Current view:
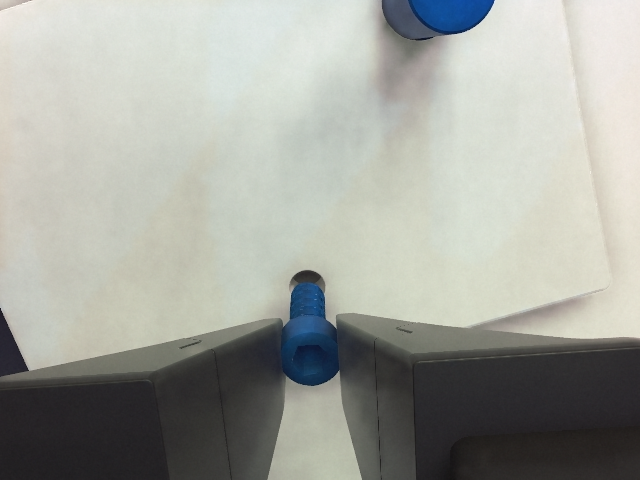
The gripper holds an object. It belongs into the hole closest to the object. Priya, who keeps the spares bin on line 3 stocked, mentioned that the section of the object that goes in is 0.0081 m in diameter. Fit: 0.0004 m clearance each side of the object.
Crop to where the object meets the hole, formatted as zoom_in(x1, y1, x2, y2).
zoom_in(240, 220, 380, 360)
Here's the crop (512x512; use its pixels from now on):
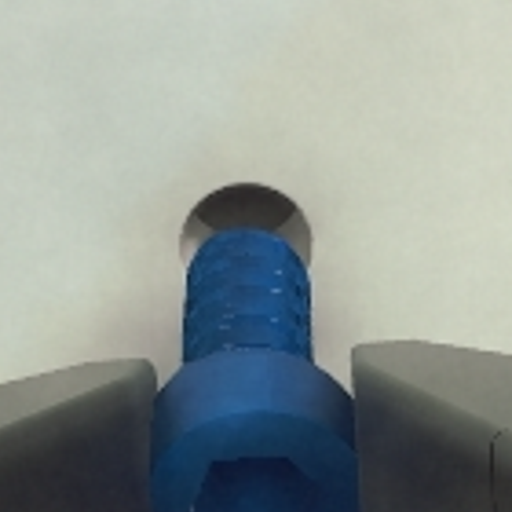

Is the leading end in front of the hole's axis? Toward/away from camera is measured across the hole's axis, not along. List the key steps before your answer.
Leading end at [248, 281], hole at [245, 247]
Gap along the axis ≈ 10.5 mm
Pushed straight in, it lands at [246, 225]
Its miss has a component of 21.6 px toward the viewer
Scale that way ≈ 13.61 px/mm
Offset = 21.6 / 13.61 = 1.6 mm
Answer: yes

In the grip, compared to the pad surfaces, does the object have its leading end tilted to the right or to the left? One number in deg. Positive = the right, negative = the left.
-2

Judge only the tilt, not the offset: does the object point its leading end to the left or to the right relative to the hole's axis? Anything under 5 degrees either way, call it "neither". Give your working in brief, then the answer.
Leading end at [248, 281]
20 mm back along its center line: [255, 439]
If it were straight, that would be at [251, 410]
The difference has a component of 3.5 px to the right
At about 17.57 px/mm, that's 3.5 / 17.57 = 0.2 mm
Its tail end leans asin(0.2 / 20) = 1° that way, so its leading end points to the left
Answer: neither

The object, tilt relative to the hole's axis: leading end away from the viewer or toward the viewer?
toward

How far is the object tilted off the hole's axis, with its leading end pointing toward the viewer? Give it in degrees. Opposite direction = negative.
5

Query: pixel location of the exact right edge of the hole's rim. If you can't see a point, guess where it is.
[311, 245]

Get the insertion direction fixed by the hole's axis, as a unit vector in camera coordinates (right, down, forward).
[-0.03, -0.28, 0.96]

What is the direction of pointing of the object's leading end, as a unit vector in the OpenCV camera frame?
[-0.04, -0.37, 0.93]

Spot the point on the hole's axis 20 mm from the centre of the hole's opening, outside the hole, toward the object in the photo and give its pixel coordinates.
[248, 363]

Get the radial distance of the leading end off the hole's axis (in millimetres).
1.6
